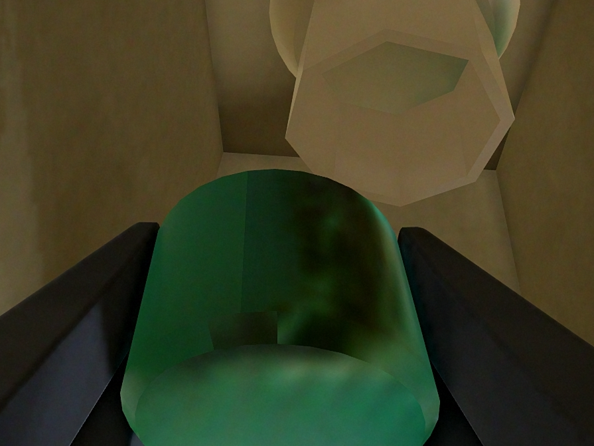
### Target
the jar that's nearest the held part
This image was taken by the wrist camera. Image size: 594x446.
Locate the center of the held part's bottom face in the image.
(276, 267)
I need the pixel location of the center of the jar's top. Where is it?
(394, 130)
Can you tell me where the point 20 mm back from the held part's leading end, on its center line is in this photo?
(275, 406)
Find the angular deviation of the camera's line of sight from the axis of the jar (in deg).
39°
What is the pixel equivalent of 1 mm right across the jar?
8.5
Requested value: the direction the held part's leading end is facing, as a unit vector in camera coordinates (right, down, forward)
[0.04, -0.60, 0.80]
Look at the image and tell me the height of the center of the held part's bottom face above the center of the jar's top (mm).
10.6 mm
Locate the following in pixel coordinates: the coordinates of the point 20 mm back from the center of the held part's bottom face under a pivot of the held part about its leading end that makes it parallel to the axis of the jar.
(252, 418)
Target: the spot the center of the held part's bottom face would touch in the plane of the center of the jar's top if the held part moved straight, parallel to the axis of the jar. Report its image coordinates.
(286, 207)
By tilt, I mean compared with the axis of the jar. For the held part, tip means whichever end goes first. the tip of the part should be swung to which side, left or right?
right
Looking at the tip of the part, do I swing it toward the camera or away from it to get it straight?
Toward
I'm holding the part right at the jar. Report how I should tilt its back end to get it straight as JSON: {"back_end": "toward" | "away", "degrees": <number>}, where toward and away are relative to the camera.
{"back_end": "away", "degrees": 8}
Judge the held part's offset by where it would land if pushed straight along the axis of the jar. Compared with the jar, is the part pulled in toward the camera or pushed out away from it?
Pushed out
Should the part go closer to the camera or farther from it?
Closer
